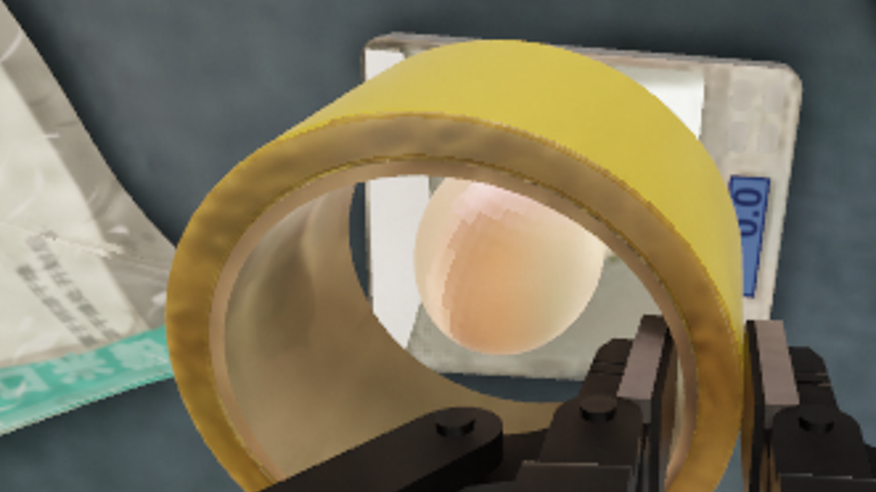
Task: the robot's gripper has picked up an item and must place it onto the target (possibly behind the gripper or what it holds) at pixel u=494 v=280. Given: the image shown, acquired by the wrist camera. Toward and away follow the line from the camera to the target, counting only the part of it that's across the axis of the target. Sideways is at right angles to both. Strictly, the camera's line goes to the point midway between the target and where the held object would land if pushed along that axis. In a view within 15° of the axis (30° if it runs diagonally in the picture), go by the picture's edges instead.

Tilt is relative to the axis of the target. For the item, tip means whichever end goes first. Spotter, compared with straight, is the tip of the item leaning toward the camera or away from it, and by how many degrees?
Toward the camera, 7°

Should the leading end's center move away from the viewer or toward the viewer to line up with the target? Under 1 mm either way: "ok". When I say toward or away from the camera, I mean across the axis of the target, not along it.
Away

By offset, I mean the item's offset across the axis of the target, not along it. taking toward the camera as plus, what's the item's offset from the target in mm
+11.7 mm

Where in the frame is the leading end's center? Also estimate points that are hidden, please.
[523, 260]

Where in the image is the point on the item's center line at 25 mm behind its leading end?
[495, 314]

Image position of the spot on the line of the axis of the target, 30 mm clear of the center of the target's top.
[464, 332]

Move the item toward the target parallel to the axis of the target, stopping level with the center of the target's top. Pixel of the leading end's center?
[529, 248]
